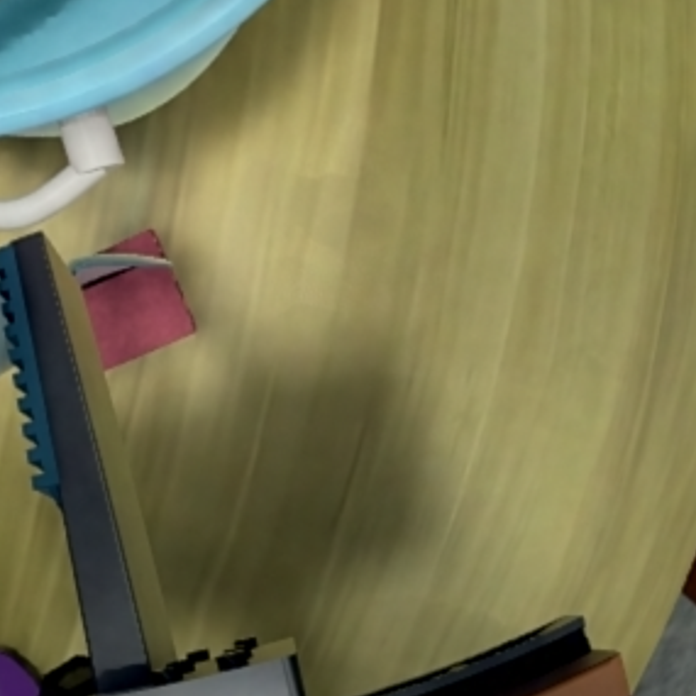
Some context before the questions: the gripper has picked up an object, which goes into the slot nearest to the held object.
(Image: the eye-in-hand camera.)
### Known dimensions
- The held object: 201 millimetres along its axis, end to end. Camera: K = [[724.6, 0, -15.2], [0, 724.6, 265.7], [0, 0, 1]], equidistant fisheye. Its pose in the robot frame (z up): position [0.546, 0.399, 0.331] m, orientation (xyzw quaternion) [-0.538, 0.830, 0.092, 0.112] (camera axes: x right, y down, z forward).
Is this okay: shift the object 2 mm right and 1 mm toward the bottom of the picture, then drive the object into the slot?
Not yet. That move goes the wrong way. Swing the object's rear end 2° toward the bottom of the picture, pivoting on its leading end. Move the object 2 mm left and 1 mm toward the bottom of the picture. Then push it straight in.
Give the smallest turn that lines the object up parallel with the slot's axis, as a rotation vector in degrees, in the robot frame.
[-1, -2, 0]
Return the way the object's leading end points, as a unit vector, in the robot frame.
[-0.03, 0.02, -1.00]
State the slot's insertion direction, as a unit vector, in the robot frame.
[0.00, 0.00, -1.00]
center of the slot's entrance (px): [88, 280]
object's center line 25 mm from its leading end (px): [79, 280]
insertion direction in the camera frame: [0.29, -0.03, 0.96]
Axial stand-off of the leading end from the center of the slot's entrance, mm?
Can't tell exactly when looking along the axis: probably 0 to 14 mm. A look from the side would settle it.
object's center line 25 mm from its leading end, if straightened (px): [79, 282]
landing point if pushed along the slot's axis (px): [91, 278]
